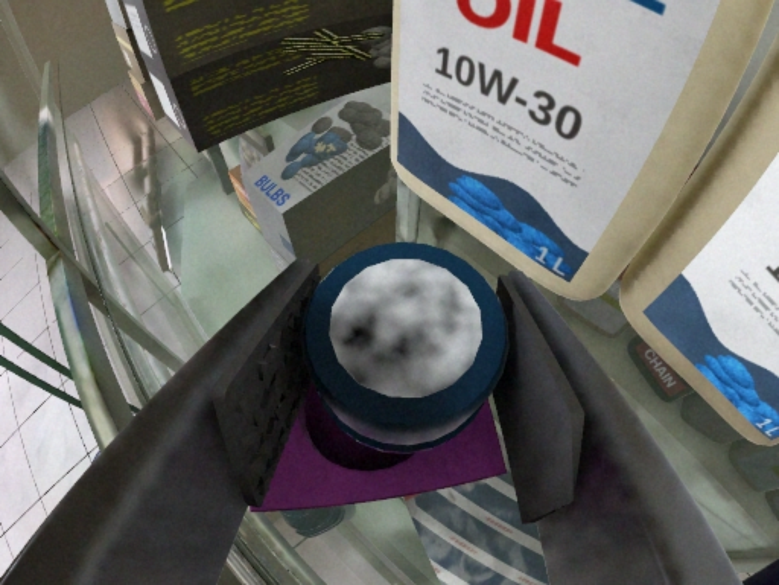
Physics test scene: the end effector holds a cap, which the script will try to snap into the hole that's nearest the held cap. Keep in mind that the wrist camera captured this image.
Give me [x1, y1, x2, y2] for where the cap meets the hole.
[220, 225, 580, 585]
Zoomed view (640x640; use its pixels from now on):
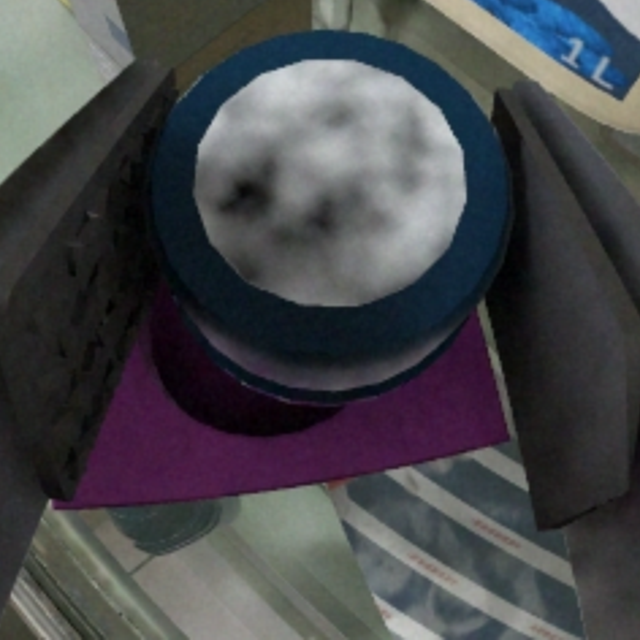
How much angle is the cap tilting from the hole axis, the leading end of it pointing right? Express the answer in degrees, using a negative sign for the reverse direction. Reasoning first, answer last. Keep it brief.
Leading end at (324, 251)
20 mm back along its center line: (329, 192)
If it were straight, that would be at (331, 188)
The difference has a component of 2.1 px left
At about 9.24 px/mm, that's 2.1 / 9.24 = 0.2 mm
Its top leans asin(0.2 / 20) = 1° that way, so its leading end points right
=> +1
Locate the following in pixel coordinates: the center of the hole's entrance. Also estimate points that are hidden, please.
(260, 307)
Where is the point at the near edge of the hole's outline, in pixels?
(265, 437)
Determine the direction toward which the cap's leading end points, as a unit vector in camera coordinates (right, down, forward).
[0.01, 0.50, 0.87]
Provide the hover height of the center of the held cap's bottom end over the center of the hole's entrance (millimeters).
24.5 mm
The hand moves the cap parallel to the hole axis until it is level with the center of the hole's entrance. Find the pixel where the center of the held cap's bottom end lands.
(319, 301)
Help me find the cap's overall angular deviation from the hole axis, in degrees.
2°
